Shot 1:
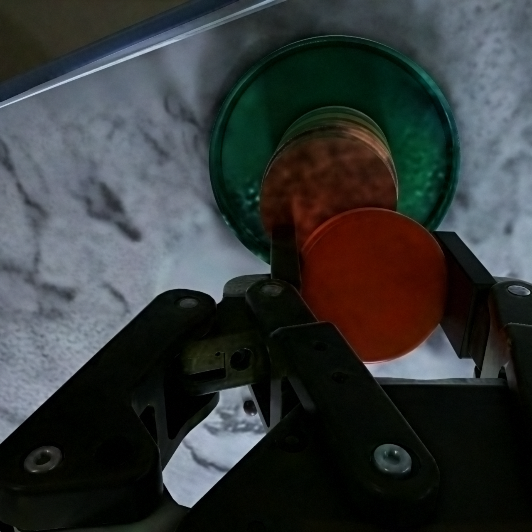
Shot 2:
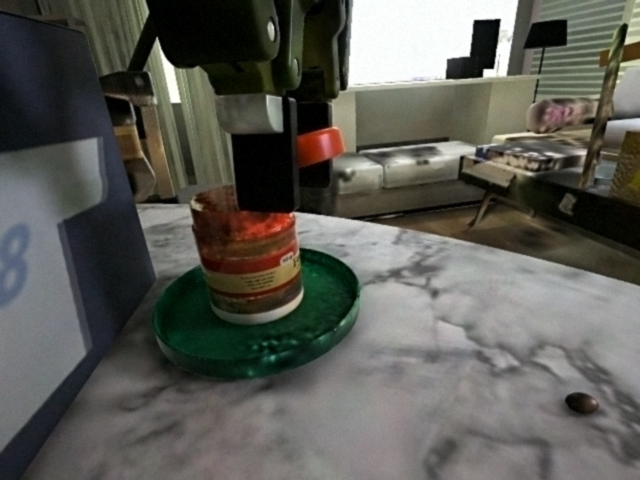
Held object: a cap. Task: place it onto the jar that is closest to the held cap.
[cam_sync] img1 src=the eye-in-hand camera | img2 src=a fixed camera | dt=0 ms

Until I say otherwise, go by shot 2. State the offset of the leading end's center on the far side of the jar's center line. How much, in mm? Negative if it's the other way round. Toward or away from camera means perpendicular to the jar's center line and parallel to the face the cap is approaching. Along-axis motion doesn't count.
3.1
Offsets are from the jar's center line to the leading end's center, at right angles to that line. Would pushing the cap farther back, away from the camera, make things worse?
Yes
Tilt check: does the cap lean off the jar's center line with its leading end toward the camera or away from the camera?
Toward
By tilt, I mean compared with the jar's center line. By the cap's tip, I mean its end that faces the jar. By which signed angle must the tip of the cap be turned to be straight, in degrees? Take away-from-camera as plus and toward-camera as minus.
+11°
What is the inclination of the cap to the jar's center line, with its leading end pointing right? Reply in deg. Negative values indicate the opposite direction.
11
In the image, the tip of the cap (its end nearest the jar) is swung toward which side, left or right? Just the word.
right
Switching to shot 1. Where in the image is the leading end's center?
x=366, y=282
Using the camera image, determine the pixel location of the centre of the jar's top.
x=326, y=206
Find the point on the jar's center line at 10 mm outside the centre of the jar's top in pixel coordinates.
x=326, y=218
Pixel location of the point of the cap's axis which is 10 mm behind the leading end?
x=372, y=290
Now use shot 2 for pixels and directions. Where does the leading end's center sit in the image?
x=294, y=166
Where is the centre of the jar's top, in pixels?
x=239, y=195
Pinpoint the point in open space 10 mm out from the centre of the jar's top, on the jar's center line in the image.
x=235, y=170
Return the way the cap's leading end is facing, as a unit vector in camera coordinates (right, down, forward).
[0.27, 0.93, 0.26]
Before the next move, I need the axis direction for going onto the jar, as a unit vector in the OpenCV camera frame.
[0.05, 0.91, 0.41]
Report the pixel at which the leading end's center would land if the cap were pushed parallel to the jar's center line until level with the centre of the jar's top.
x=295, y=187
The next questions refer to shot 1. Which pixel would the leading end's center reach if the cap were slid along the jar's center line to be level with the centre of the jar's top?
x=364, y=269
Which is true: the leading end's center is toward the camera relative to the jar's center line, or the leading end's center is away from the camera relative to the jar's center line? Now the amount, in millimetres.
21.1 mm away
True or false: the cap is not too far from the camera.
False
